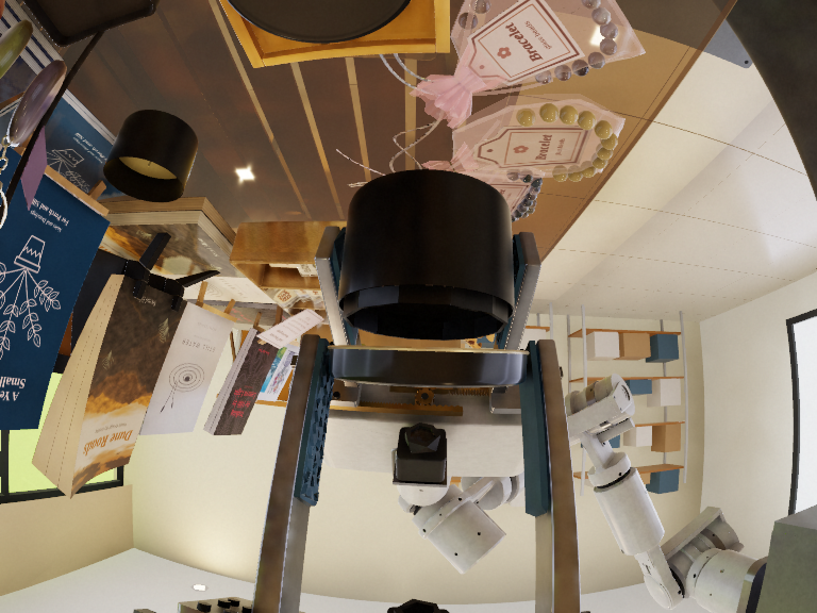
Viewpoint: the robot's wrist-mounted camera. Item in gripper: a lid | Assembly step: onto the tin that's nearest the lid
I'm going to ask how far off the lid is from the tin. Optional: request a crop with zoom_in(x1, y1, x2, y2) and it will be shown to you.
zoom_in(280, 170, 630, 520)
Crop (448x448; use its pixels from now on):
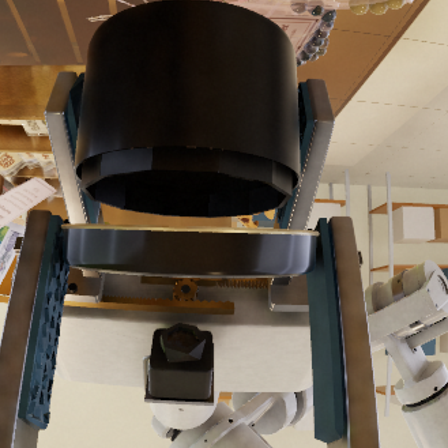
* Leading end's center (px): [190, 230]
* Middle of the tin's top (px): [186, 198]
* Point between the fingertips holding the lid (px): [189, 234]
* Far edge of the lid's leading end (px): [189, 232]
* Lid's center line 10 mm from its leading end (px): [188, 268]
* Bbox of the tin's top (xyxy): [82, 169, 292, 218]
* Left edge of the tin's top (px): [82, 193]
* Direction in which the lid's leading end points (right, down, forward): [0.03, -0.99, 0.13]
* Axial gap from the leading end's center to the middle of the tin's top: 10.1 mm
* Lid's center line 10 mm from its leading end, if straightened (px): [188, 267]
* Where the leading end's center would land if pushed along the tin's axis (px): [191, 192]

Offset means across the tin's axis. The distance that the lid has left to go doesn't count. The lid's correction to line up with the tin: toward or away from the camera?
Away

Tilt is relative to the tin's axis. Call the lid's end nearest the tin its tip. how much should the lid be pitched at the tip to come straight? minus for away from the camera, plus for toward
-8°
